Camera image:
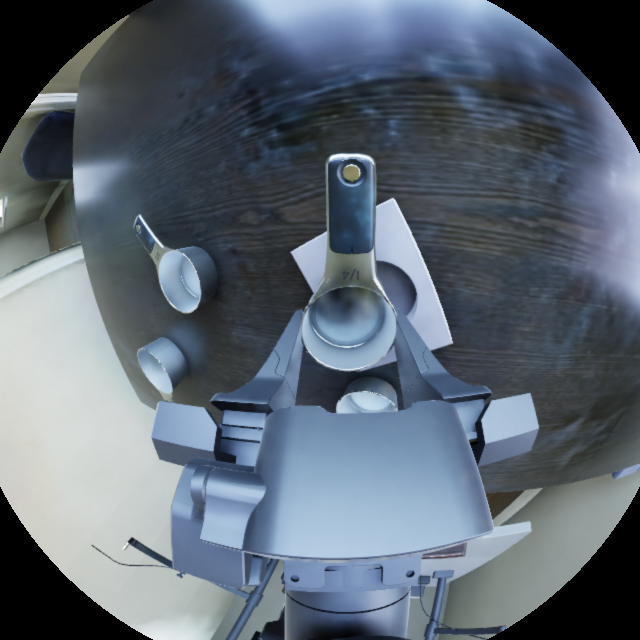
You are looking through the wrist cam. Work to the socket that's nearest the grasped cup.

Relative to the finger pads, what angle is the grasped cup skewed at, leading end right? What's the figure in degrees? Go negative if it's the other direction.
-0.3
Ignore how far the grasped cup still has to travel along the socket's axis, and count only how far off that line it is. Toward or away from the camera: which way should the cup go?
Toward the camera
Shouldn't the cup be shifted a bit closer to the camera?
Yes
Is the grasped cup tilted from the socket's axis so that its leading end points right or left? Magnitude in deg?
left, 15.5°
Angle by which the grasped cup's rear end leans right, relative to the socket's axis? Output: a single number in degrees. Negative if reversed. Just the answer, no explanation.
+15.5
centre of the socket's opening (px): (377, 300)
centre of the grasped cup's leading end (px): (347, 313)
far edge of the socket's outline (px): (362, 332)
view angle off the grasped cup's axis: 25.7°
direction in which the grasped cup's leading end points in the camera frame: [0.04, -0.45, 0.89]
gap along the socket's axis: 13.9 mm
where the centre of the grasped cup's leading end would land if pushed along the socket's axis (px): (351, 306)
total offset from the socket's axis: 19.9 mm
